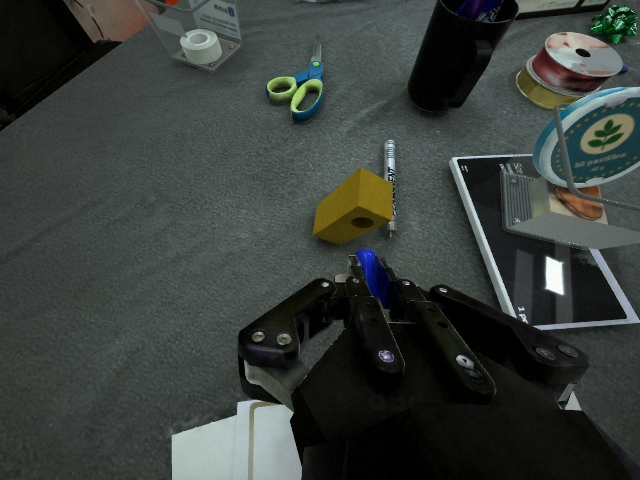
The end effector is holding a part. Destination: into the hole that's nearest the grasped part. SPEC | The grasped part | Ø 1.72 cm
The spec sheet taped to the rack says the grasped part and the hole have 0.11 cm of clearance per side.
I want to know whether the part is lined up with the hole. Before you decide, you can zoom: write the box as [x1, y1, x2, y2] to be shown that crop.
[310, 210, 420, 320]
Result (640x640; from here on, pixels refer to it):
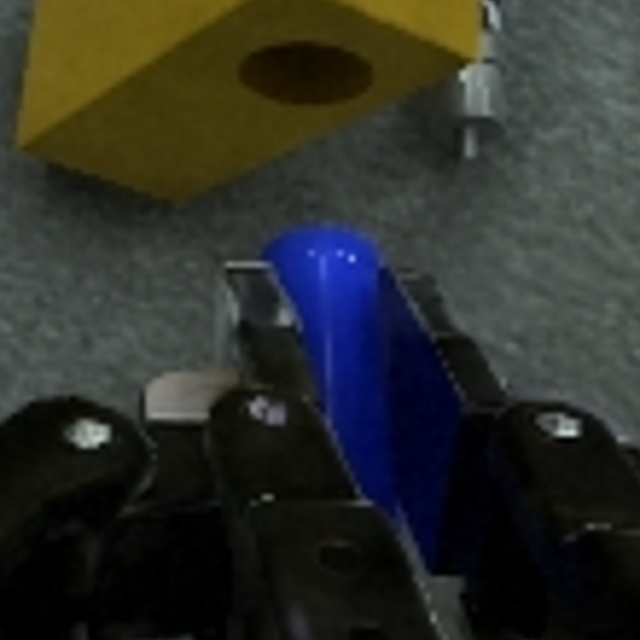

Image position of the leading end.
(318, 255)

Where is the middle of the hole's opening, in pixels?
(305, 75)

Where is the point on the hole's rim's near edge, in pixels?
(306, 42)

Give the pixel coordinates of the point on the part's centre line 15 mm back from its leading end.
(324, 352)

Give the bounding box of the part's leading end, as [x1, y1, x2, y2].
[256, 223, 381, 284]

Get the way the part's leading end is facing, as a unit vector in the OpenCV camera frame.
[0.05, -0.83, 0.55]

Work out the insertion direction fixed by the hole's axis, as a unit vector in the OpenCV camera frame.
[0.12, -0.92, 0.38]

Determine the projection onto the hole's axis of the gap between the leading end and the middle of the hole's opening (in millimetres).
24.7

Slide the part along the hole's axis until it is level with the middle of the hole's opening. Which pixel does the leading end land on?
(326, 98)

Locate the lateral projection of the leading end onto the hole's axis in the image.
(296, 236)

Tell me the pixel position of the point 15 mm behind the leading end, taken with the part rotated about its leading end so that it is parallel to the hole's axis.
(312, 358)

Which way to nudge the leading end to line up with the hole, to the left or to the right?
left

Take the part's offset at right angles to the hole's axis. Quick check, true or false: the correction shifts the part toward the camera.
True

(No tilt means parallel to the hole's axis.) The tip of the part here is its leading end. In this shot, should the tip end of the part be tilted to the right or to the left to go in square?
It should be tilted to the right.

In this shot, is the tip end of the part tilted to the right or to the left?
It's tilted to the left.

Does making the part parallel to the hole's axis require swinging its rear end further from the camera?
yes

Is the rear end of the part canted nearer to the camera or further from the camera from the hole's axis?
nearer
